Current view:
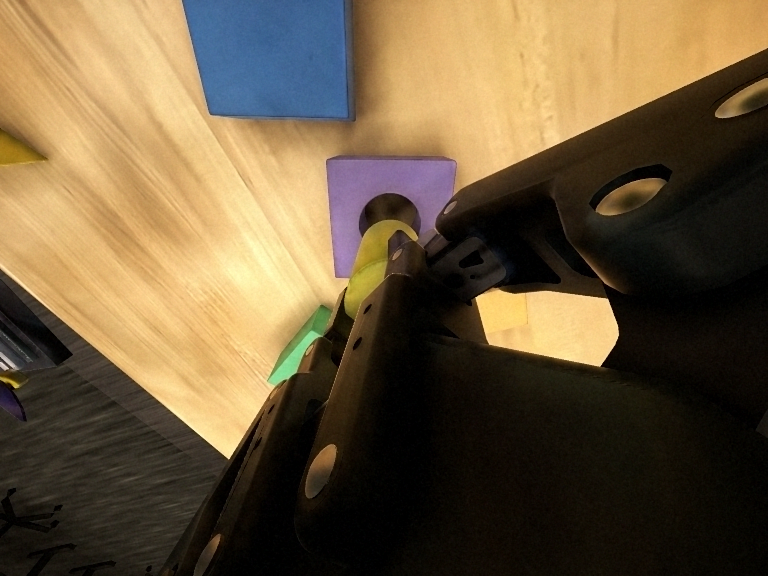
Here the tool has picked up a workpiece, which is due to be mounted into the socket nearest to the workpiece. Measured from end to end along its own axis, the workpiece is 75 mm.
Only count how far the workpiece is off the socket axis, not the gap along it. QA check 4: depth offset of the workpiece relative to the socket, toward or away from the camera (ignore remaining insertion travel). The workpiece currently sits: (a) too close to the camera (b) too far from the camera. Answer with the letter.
b

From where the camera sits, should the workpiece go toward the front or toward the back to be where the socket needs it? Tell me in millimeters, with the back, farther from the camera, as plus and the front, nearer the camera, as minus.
-14.1 mm

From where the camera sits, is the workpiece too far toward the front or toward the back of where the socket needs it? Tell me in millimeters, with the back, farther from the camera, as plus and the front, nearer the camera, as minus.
+14.1 mm
